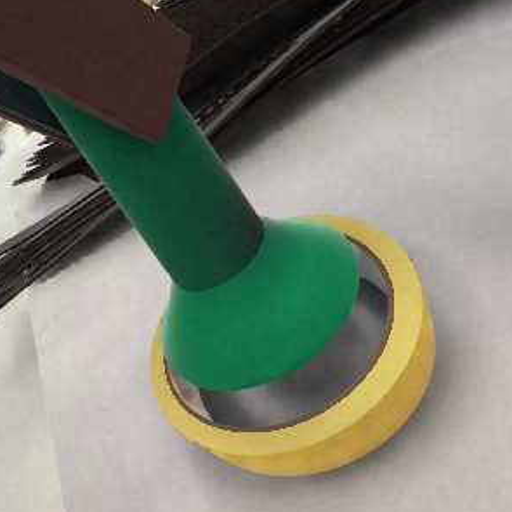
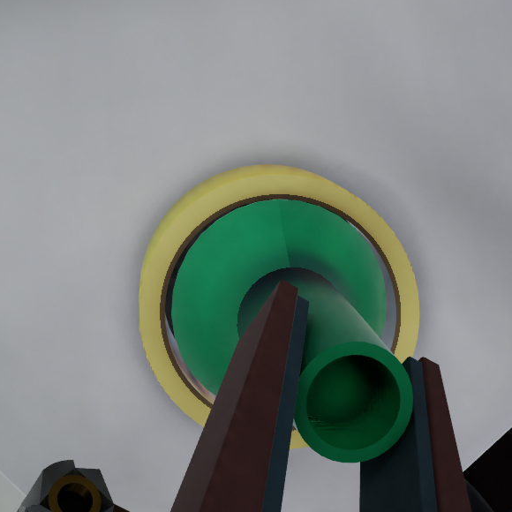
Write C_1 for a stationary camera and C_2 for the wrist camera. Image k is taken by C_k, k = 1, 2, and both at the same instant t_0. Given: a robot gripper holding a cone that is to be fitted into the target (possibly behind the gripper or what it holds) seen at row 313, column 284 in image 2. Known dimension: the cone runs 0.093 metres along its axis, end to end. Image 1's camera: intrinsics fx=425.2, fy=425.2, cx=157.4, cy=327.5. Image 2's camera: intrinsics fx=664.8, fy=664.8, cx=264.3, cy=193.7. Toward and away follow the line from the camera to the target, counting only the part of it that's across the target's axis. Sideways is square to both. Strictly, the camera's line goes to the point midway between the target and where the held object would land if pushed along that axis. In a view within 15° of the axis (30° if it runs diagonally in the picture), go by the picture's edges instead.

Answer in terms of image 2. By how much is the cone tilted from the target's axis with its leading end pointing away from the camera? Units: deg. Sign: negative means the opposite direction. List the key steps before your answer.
If it were straight, the cone would be seen about 16° from end-on
It's seen about 15° from end-on
Its rear end leans 16 - 15 = 1° nearer to the camera, so its leading end points further from the camera
So: 1
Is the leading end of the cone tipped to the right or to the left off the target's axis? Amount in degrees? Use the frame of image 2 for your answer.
2° left
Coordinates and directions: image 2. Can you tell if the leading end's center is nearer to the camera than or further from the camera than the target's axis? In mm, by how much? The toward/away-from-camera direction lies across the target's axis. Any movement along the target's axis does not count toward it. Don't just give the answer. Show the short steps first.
Image 2: leading end at [279, 306], target at [284, 313]
Image 1: leading end at [249, 300], target at [261, 318]
Let g be the gap along the axis, d the offset away from image 2's camera, and s the offset to the right in image 2
s ≈ -0.1 mm
In image 2 it looks -2.7 mm out along the axis: 0.29 g + 0.96 d = -2.7
In image 1 it looks 7.2 mm out along the axis: 0.7 g - 0.7 d - 0.12 s = 7.2
Solving: g = 5.7 mm, d = -4.5 mm
So: 4.5 mm nearer
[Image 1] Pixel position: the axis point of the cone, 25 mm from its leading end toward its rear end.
[213, 249]
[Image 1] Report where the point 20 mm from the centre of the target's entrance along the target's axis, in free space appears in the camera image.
[233, 282]
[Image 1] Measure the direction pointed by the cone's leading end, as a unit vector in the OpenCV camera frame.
[0.57, 0.57, 0.59]
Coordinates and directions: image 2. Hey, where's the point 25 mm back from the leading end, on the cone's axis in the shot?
[292, 324]
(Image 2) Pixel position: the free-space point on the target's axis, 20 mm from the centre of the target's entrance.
[293, 330]
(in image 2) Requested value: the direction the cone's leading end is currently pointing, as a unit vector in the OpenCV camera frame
[-0.12, -0.04, 0.99]
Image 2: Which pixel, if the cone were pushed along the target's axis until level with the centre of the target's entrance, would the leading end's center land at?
[277, 301]
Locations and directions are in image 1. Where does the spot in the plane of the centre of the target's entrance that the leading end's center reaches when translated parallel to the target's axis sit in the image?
[257, 309]
